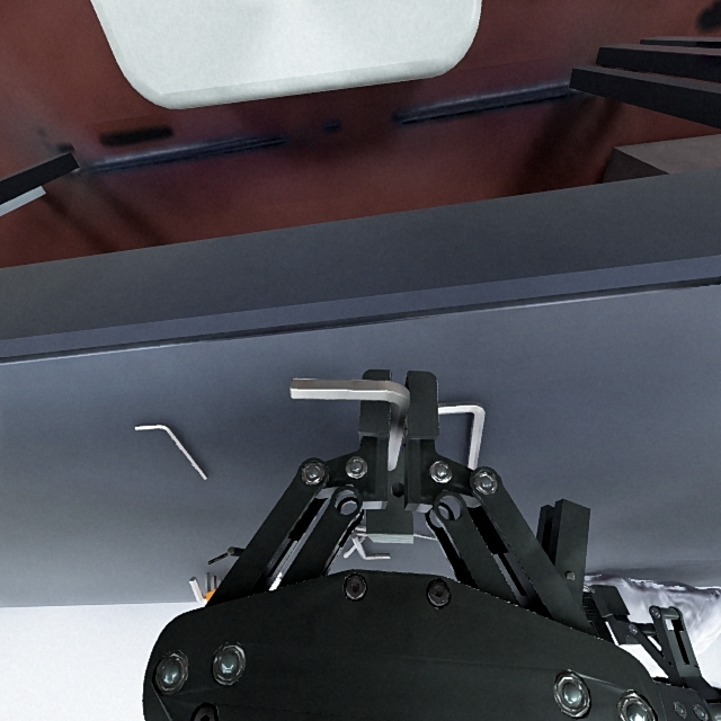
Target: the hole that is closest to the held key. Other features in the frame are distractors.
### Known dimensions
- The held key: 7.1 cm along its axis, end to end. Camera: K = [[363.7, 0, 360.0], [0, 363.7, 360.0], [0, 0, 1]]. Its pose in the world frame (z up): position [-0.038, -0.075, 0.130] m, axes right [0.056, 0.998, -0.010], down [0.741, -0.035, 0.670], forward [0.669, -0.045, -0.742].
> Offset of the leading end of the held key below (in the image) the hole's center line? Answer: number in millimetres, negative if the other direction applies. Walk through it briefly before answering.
Leading end at [389, 464], hole at [398, 489]
Gap along the axis ≈ 29.3 mm
Pushed straight in, it lands at [392, 481]
Its miss has a component of 8.8 px up in the image
Scale that way ≈ 2.2 px/mm
Offset = 8.8 / 2.2 = 4.0 mm
Answer: -4.0
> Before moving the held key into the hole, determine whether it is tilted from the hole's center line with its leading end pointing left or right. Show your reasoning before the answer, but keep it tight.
Leading end at [389, 464]
50 mm back along its center line: [396, 419]
If it were straight, that would be at [381, 418]
The difference has a component of 15.2 px right
At about 3.49 px/mm, that's 15.2 / 3.49 = 4.4 mm
Its rear end leans asin(4.4 / 50) = 5° that way, so its leading end points left
Answer: Left
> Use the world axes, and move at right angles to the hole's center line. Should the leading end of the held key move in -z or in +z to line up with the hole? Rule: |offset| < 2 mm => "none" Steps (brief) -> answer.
Move right ≈ 2.5 mm, along [-0.05, 1.00, 0.02]
Move down in the image ≈ 4.0 mm, along [0.29, -0.01, 0.96]
z: 2.5 × 0.02 + 4.0 × 0.96 = 3.9 mm
Answer: +z
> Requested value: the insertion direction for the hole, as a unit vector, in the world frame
[0.96, 0.06, -0.29]
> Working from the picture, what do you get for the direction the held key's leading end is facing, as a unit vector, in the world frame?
[0.95, -0.03, -0.30]
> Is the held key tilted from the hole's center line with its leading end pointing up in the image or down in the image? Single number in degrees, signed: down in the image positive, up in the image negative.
-1
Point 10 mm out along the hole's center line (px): [397, 485]
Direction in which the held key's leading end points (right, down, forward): [0.03, 0.50, 0.86]
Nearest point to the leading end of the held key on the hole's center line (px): [396, 474]
